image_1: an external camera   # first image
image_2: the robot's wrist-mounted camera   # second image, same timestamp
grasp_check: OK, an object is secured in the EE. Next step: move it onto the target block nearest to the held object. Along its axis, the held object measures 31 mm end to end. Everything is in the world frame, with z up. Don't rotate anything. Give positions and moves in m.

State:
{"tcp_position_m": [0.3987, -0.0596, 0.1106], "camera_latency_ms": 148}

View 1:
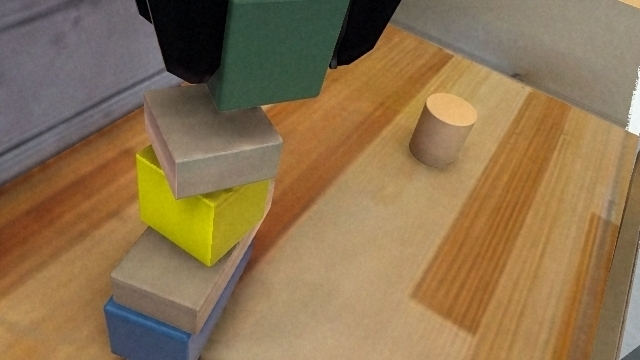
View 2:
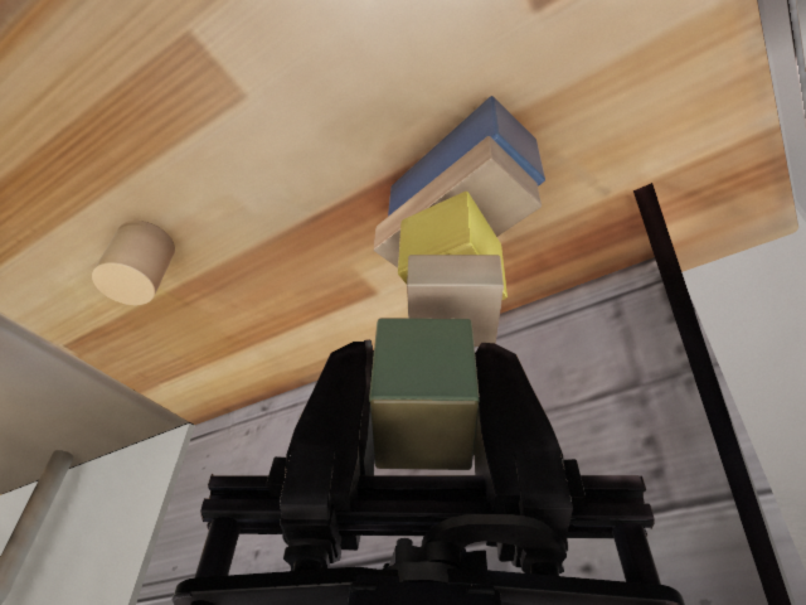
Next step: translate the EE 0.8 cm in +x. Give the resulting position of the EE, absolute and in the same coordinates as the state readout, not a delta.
[0.4067, -0.0596, 0.1106]
